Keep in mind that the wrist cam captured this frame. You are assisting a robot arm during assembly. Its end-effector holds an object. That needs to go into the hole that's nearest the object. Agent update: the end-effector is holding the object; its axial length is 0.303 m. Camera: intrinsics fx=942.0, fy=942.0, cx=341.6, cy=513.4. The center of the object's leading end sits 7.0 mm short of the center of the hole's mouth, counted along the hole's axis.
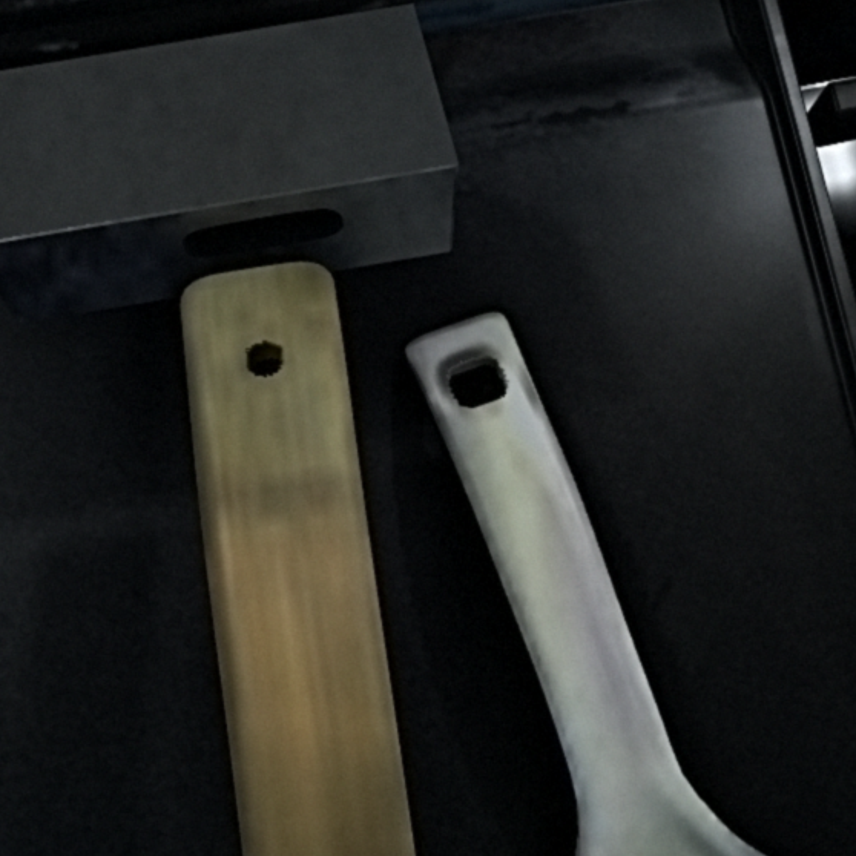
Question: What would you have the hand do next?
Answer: Swing the object's rear end 4° nearer to the camera, pivoting on its leading end. Move the object 2.5 mm to the right and 2.4 mm nearer to the camera. Then push it straight in.
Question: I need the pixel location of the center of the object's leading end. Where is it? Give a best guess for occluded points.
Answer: (255, 276)
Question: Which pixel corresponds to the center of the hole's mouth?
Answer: (262, 233)
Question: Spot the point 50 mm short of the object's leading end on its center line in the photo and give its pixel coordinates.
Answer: (293, 551)
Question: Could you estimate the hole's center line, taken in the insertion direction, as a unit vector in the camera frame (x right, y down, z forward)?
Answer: [-0.16, -0.90, 0.41]
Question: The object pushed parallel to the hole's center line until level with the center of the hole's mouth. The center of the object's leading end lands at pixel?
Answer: (250, 244)
